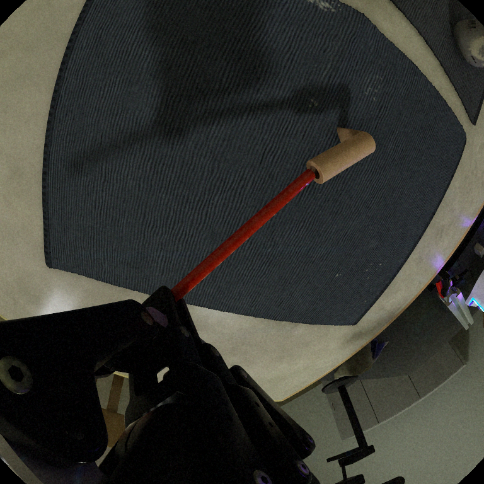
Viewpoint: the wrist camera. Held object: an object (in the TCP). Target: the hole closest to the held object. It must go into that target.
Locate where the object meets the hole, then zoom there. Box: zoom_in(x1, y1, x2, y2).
zoom_in(240, 130, 340, 230)
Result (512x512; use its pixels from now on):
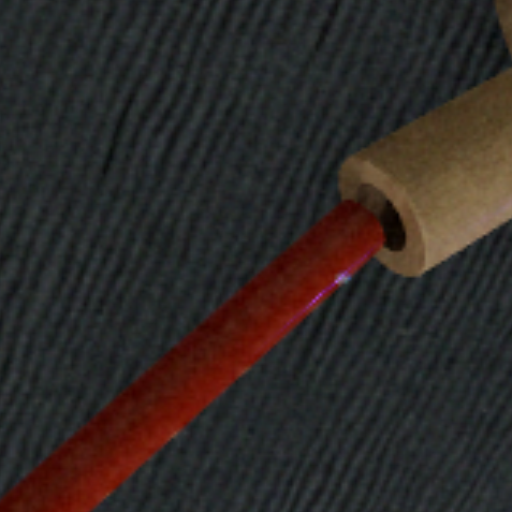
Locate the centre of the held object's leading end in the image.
(361, 224)
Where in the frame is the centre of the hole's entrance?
(380, 218)
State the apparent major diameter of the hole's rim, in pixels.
79
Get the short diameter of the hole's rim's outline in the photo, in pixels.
34
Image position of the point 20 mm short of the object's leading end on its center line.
(250, 323)
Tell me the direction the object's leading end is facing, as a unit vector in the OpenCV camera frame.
[0.74, -0.66, 0.13]
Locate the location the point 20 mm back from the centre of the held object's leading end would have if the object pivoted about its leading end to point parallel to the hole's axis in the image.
(227, 304)
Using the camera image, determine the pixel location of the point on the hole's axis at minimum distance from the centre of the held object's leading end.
(364, 227)
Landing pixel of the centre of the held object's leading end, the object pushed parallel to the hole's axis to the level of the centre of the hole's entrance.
(377, 215)
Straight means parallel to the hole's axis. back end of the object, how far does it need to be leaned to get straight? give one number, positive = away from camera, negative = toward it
+7°
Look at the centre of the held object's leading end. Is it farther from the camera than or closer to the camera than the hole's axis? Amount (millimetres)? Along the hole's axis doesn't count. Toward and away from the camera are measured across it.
0.4 mm farther
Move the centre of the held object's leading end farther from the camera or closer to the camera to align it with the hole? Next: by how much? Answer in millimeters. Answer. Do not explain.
0.4 mm closer
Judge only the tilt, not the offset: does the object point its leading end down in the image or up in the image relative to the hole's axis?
Up
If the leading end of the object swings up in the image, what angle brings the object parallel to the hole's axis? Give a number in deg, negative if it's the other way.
-9
